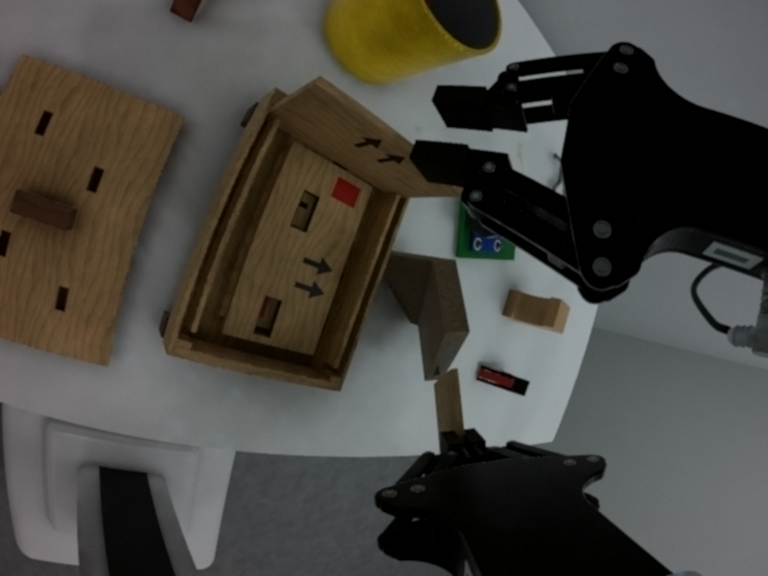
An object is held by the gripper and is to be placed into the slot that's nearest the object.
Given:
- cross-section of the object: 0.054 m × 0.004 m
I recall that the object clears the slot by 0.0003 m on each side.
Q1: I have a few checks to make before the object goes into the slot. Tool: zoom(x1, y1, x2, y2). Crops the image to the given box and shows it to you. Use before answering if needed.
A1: zoom(380, 340, 500, 460)
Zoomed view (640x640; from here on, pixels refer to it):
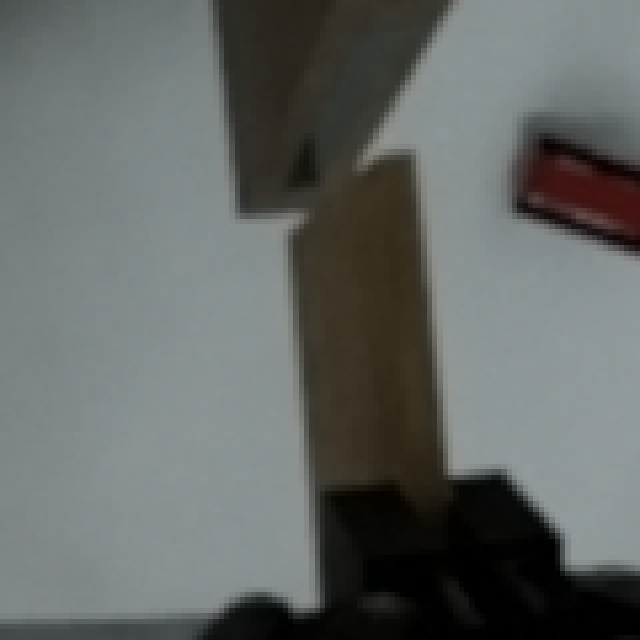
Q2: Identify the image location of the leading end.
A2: (343, 196)
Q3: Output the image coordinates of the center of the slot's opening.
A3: (335, 121)
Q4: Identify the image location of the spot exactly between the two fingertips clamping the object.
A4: (402, 549)
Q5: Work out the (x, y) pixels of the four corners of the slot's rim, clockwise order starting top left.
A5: (356, 36), (402, 32), (318, 188), (281, 191)
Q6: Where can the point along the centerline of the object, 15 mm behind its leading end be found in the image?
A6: (356, 329)
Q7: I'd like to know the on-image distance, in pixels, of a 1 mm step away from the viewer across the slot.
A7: 2.6
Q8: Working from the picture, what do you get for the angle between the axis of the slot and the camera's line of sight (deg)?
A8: 73
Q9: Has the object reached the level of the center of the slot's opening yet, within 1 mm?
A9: no
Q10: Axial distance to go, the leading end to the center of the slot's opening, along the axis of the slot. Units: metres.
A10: 0.0089 m
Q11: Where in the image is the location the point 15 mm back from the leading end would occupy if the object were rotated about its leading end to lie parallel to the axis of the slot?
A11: (360, 327)
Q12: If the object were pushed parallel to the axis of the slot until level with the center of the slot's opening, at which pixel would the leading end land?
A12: (332, 120)
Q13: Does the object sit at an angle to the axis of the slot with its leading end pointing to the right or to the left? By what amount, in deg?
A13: 2 degrees right
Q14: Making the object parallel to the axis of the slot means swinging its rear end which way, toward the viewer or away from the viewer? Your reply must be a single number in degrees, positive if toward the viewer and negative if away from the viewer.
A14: 7
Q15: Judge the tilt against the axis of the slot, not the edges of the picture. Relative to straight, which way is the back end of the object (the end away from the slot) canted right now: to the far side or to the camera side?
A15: Far side
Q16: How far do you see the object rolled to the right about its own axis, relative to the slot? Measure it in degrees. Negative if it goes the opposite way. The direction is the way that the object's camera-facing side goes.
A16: 1
